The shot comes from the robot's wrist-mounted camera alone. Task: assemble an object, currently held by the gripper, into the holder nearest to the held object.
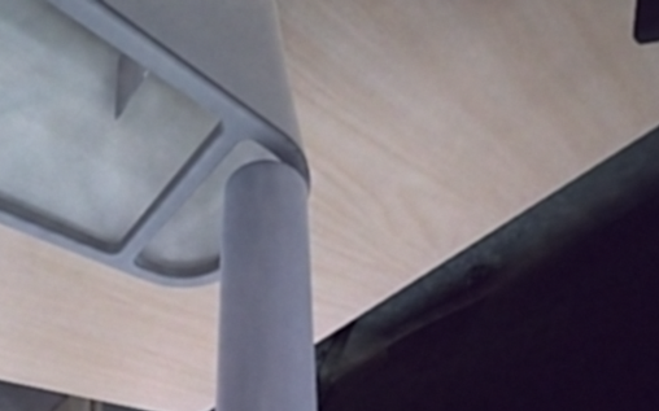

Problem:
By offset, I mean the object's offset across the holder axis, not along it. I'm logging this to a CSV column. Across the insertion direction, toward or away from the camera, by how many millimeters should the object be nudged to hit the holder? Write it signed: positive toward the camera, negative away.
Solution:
-19
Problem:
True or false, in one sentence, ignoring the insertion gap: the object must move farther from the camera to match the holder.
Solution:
True, it must move farther from the camera.
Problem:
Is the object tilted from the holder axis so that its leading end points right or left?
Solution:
Right
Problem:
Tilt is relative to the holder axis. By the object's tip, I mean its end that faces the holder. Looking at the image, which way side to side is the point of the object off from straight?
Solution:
Right
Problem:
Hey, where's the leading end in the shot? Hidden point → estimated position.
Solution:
[265, 191]
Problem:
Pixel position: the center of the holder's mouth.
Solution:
[216, 227]
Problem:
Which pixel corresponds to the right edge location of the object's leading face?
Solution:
[306, 190]
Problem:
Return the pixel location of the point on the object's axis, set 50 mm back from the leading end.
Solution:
[265, 338]
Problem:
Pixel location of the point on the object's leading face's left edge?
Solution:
[224, 191]
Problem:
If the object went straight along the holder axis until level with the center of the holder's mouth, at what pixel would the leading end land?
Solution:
[264, 177]
